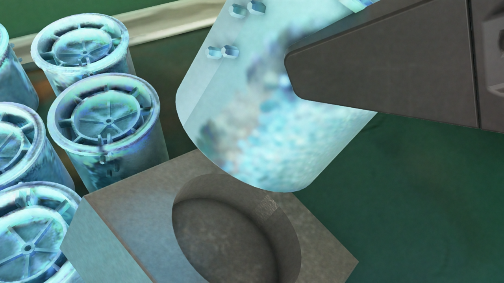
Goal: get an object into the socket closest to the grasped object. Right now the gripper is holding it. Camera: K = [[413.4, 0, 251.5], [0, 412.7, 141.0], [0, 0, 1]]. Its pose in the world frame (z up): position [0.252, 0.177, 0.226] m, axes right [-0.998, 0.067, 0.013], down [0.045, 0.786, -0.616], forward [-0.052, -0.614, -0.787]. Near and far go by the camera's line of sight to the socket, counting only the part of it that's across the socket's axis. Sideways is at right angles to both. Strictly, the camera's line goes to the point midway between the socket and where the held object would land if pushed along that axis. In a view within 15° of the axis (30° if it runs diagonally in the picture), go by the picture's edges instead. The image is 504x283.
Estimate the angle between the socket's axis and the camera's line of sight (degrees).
46°
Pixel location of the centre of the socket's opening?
(240, 230)
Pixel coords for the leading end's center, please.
(249, 128)
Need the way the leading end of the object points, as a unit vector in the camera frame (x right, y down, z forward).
[-0.50, 0.67, 0.54]
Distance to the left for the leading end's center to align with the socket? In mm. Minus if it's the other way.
-18.8
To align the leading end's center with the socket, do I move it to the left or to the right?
right
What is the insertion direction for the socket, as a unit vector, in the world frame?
[0.50, 0.16, -0.85]
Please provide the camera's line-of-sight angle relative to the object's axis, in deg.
58°
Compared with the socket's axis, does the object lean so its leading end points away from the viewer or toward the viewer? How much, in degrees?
0°
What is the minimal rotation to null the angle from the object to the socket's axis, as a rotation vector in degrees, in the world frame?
[0, 0, 0]
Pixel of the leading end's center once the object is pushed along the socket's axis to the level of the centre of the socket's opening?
(198, 199)
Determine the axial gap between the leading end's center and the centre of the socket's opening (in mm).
37.7 mm
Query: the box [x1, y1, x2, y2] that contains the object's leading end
[175, 75, 316, 193]
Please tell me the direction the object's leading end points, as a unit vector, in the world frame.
[0.50, 0.16, -0.85]
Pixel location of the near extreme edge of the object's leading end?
(213, 164)
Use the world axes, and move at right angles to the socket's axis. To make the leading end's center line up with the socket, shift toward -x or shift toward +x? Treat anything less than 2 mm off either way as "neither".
-x
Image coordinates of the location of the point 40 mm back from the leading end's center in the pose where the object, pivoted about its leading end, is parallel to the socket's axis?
(325, 24)
